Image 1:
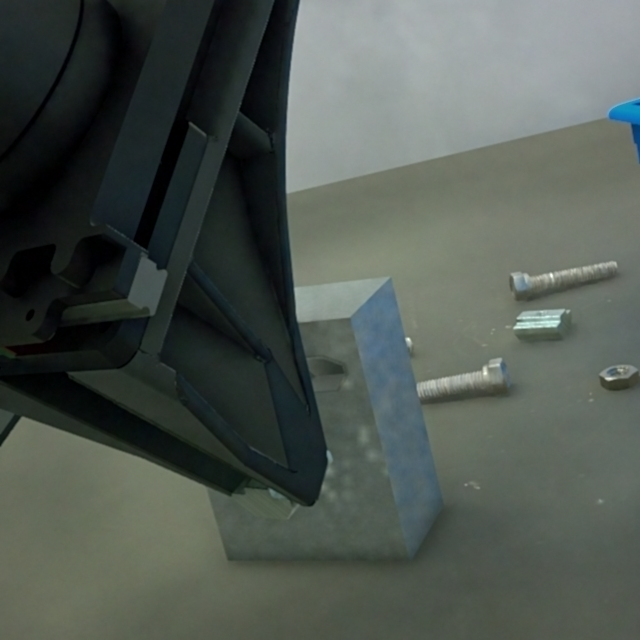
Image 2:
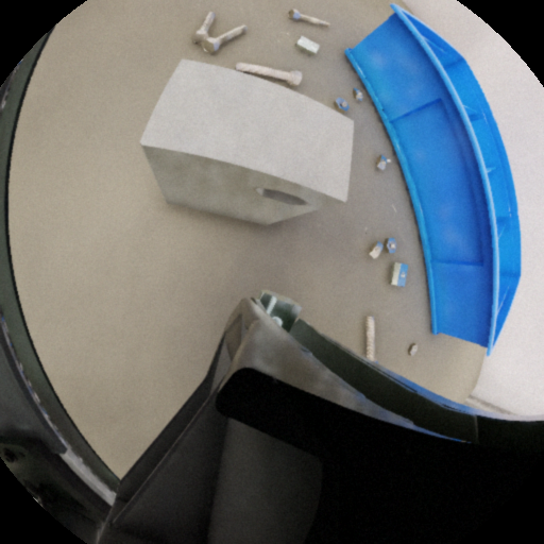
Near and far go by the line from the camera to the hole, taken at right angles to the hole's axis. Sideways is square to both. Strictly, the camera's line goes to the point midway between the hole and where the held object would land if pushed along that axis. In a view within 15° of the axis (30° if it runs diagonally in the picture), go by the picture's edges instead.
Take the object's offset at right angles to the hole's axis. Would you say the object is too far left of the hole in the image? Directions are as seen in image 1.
No
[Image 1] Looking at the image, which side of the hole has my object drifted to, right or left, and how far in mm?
Right, 12.7 mm
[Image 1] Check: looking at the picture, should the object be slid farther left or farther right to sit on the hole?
Farther left
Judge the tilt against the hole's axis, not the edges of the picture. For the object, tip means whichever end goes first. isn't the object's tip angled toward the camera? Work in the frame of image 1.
yes
